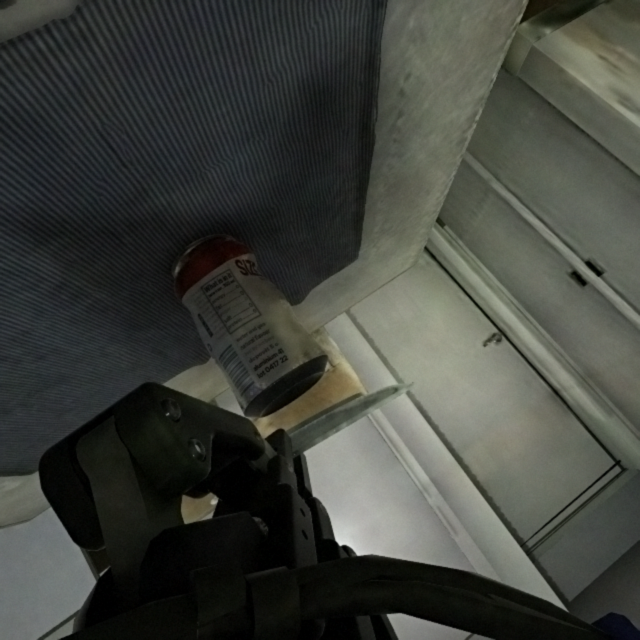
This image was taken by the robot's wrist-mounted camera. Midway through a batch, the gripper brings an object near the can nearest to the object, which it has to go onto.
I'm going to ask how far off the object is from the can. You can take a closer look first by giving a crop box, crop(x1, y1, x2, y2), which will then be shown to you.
crop(200, 330, 370, 500)
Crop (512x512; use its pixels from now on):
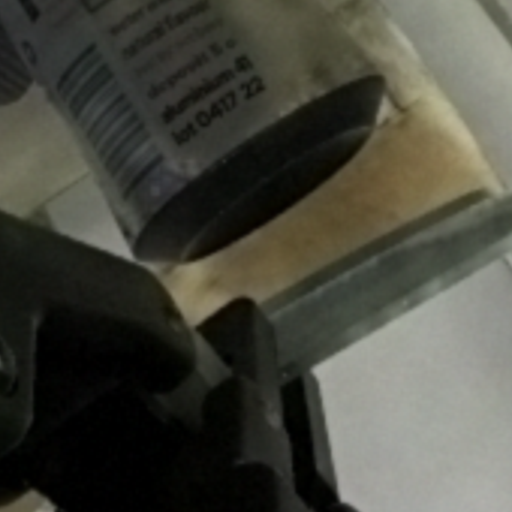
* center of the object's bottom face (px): [327, 278]
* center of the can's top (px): [274, 196]
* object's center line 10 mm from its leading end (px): [350, 321]
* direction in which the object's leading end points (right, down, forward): [-0.48, -0.84, 0.27]
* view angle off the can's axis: 80°
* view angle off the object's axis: 87°
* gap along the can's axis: 21.7 mm
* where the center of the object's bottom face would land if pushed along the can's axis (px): [272, 191]

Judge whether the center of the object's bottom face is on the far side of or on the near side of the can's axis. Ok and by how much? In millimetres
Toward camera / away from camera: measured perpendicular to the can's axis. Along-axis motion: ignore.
Unclear from this view: somewhere between 10.0 mm to the near side and 7.0 mm to the far side. I'd look again from closer, or from another side.

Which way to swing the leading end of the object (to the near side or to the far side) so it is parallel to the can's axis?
far side

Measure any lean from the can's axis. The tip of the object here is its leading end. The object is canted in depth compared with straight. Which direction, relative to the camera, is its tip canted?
Toward the camera

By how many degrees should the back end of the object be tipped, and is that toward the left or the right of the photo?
6°, toward the right.

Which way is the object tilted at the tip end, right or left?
Right
